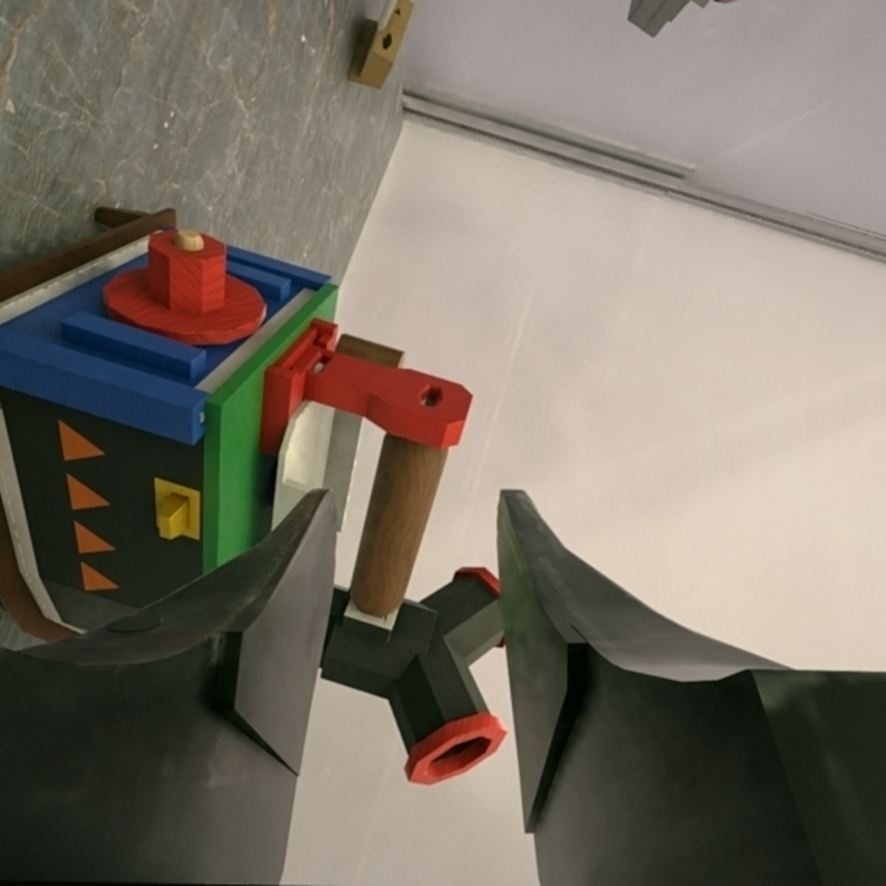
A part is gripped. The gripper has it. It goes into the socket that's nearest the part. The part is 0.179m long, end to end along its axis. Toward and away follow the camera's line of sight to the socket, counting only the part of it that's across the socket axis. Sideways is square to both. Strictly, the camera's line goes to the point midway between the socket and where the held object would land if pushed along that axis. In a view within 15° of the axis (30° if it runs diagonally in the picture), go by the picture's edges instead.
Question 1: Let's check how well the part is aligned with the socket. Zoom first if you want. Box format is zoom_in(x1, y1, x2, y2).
zoom_in(330, 0, 430, 100)
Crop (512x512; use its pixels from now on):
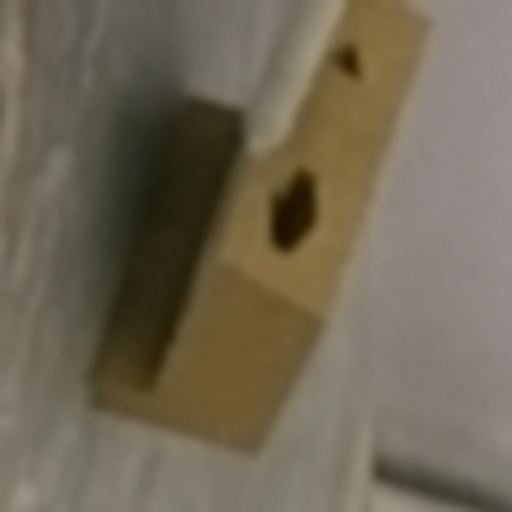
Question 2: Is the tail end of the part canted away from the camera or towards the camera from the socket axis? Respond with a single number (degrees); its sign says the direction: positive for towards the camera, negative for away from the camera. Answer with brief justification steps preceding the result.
If it were straight, the part would be seen about 38° from end-on
It's seen about 50° from end-on
Its tail end leans 50 - 38 = 12° away from the camera, so its leading end points towards the camera
Answer: -12
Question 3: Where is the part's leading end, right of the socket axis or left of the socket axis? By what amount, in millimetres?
Left, 9.5 mm
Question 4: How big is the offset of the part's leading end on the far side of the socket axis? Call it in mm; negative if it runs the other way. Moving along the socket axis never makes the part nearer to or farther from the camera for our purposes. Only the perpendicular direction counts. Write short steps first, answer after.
Leading end at (255, 145), socket at (293, 210)
Gap along the axis ≈ 3.0 mm
Pushed straight in, it lands at (250, 157)
Its miss has a component of 19.2 px away from the camera
Scale that way ≈ 5.42 px/mm
Offset = 19.2 / 5.42 = 3.5 mm
Answer: 3.5
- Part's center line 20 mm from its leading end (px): (299, 45)
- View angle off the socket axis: 37°
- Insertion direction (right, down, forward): [-0.38, 0.01, 0.93]
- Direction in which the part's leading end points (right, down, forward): [-0.44, 0.21, 0.87]
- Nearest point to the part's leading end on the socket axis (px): (298, 199)
